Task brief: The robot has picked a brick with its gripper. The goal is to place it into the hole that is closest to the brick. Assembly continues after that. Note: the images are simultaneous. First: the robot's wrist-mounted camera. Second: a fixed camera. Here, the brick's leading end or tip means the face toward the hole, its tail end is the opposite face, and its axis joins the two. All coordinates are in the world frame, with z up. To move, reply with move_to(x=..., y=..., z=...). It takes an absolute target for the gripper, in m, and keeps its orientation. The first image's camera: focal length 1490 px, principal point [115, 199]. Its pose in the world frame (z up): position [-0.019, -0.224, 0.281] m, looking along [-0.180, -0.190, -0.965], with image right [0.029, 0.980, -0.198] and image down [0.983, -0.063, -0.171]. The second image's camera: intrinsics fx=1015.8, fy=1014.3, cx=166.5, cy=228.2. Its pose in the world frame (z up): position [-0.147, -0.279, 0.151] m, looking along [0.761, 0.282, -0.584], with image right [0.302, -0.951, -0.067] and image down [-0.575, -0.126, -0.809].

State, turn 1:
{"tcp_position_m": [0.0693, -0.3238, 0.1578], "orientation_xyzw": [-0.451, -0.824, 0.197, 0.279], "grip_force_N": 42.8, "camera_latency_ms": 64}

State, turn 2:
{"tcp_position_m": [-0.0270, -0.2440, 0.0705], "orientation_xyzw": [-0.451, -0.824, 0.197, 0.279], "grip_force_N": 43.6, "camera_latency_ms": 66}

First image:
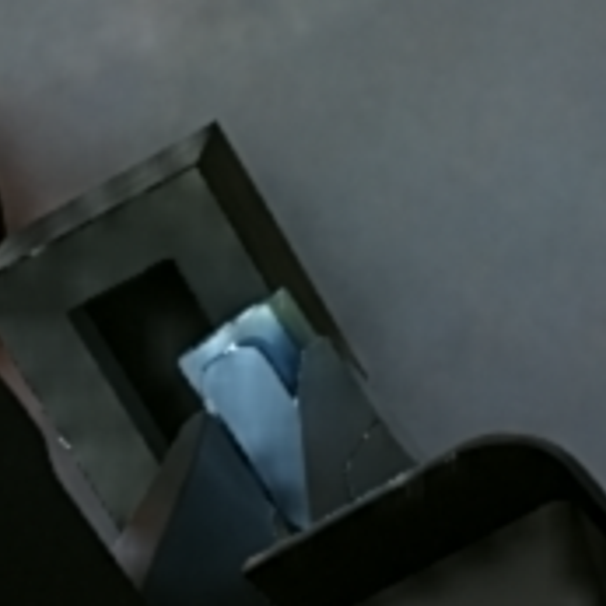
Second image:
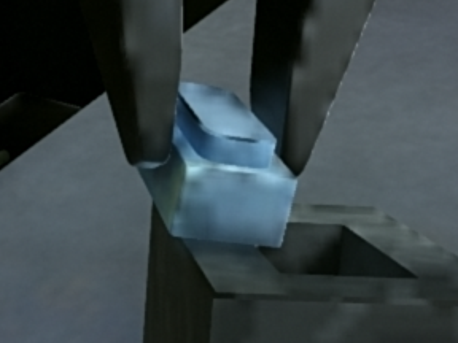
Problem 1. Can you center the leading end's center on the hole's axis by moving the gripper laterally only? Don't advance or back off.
move_to(x=-0.0299, y=-0.2623, z=0.0719)

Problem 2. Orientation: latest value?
[-0.451, -0.824, 0.197, 0.279]
